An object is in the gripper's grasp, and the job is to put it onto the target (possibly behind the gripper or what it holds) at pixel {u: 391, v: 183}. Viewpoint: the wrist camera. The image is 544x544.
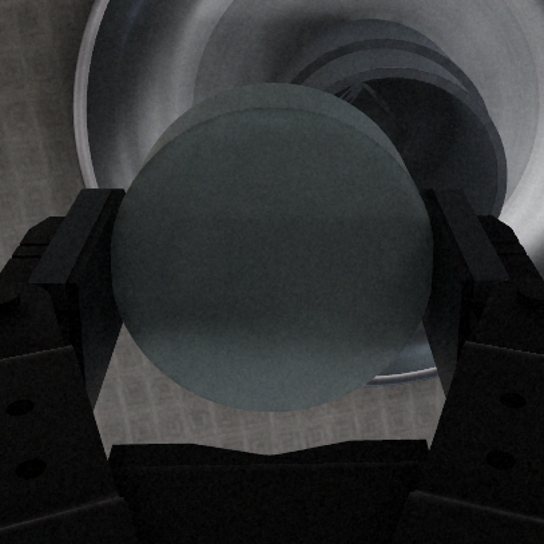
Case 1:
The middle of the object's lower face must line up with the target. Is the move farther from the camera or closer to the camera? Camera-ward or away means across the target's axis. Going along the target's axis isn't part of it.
Closer
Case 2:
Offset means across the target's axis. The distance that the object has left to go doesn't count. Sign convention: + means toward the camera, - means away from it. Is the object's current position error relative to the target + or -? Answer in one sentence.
The error is -.
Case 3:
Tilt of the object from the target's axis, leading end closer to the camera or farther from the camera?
Farther
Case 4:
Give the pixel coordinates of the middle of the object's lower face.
(274, 222)
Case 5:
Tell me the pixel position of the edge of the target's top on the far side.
(405, 290)
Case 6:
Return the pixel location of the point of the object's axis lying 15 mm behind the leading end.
(274, 252)
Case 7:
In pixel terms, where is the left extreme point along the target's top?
(274, 201)
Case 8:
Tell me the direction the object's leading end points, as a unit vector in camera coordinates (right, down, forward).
[-0.05, -0.24, 0.97]
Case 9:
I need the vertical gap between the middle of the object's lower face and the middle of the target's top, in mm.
8.7
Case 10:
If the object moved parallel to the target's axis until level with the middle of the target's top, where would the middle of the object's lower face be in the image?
(275, 206)
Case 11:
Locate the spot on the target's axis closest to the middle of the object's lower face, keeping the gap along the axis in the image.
(396, 198)
